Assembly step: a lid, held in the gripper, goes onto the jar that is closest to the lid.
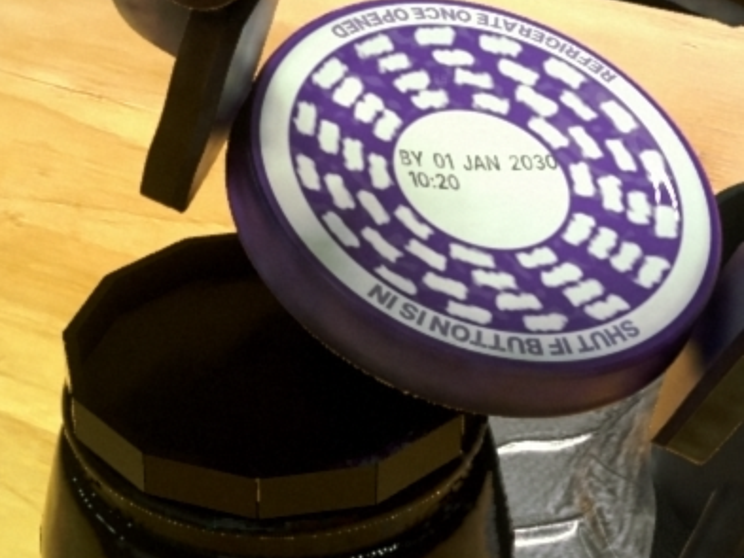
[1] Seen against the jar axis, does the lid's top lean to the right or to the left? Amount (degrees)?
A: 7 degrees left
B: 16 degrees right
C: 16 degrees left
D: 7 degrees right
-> B
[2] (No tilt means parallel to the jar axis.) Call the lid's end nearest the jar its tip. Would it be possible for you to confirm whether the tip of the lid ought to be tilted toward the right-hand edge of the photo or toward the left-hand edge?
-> It ought to be tilted toward the right-hand edge.
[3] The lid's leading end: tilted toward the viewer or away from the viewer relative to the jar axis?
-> away
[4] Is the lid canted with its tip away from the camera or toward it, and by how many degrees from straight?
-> Tip away from the camera, 17°
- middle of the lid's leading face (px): (464, 210)
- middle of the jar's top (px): (272, 340)
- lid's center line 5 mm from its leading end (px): (476, 187)
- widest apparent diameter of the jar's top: 420 px
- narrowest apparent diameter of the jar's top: 248 px
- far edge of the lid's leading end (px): (477, 44)
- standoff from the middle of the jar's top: 21.1 mm
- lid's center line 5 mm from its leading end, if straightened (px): (465, 179)
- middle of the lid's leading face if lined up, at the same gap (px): (270, 214)
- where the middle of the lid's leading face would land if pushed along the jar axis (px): (458, 337)
